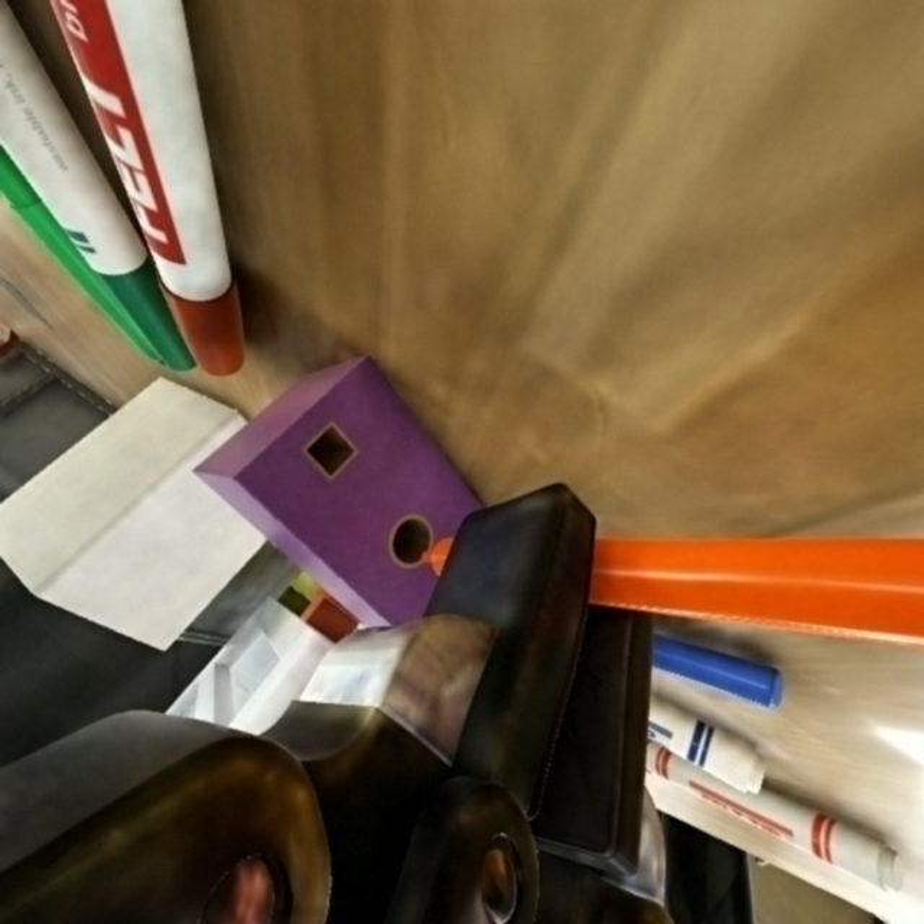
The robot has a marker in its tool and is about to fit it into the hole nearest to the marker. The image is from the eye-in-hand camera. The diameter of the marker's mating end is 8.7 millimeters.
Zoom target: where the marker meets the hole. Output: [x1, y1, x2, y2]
[310, 480, 460, 630]
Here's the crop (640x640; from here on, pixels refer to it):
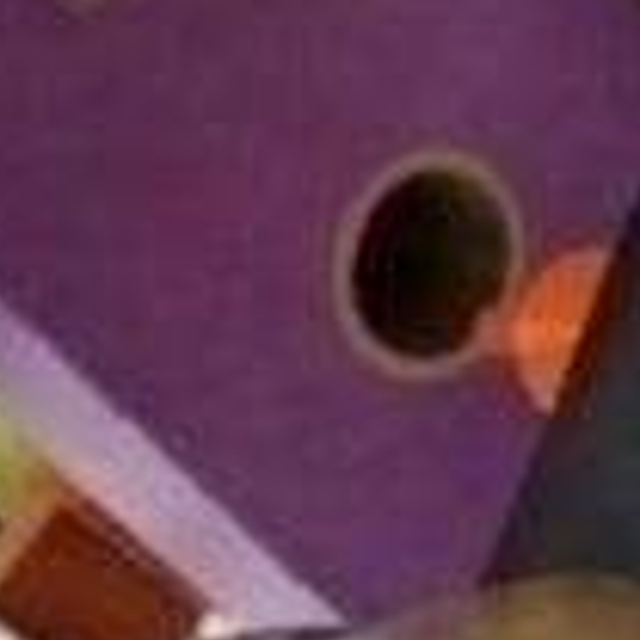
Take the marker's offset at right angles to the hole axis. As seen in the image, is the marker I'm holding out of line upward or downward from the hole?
downward
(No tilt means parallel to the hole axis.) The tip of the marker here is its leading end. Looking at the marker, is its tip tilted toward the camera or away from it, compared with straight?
away
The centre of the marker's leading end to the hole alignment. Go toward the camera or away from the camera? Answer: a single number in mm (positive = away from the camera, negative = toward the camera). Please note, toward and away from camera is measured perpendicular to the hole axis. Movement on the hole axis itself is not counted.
2.1
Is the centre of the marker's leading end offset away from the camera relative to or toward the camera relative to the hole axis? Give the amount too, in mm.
2.1 mm toward
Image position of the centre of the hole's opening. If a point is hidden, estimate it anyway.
(433, 264)
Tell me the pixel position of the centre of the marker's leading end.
(486, 327)
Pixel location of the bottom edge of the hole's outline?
(404, 359)
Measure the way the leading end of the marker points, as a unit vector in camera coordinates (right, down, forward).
[-0.60, 0.13, 0.79]
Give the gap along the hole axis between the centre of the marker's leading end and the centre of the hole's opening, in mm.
9.1
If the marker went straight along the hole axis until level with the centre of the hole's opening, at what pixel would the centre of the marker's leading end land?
(392, 298)
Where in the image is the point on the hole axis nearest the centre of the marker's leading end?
(528, 289)
